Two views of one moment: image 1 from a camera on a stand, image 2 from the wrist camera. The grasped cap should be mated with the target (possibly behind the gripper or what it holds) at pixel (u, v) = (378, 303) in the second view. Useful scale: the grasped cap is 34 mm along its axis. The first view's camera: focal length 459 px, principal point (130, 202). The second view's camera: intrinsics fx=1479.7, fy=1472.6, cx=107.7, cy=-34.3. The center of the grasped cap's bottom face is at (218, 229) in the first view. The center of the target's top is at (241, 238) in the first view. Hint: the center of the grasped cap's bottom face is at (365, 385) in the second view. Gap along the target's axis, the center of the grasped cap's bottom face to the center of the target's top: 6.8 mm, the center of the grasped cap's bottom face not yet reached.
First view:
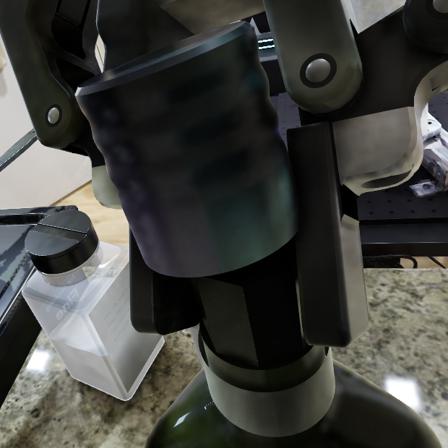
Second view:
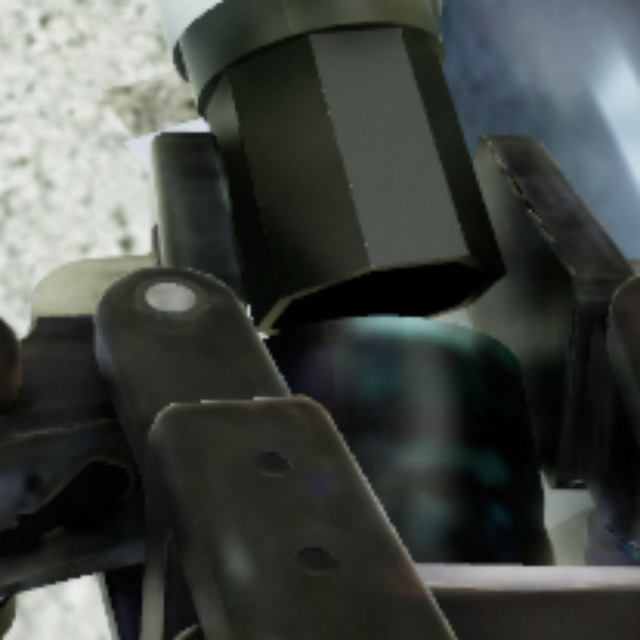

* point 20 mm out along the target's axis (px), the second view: (433, 507)

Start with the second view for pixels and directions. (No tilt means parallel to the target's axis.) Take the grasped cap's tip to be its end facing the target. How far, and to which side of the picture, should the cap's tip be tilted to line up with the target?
8° to the left

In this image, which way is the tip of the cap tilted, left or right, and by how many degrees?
Right, 8 degrees

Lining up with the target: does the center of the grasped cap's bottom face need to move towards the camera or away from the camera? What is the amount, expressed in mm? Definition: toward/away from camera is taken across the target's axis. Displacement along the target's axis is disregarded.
towards, 4.4 mm

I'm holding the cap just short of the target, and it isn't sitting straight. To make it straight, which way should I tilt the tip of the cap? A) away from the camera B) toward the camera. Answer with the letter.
B
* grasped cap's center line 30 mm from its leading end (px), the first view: (167, 77)
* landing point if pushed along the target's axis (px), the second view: (349, 321)

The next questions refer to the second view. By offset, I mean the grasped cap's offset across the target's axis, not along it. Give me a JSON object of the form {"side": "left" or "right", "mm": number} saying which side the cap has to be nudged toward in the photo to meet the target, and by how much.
{"side": "right", "mm": 3.4}
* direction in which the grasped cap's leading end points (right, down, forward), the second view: [0.01, -0.76, 0.65]
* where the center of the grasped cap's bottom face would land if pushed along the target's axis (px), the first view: (224, 255)
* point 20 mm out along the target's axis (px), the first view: (226, 156)
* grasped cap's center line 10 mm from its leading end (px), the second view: (376, 483)

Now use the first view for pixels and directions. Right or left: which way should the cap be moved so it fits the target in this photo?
right

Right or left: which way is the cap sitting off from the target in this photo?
left

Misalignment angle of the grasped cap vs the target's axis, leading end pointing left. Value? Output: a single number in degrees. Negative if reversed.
-6

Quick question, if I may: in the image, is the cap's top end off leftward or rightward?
It is off 6° leftward.
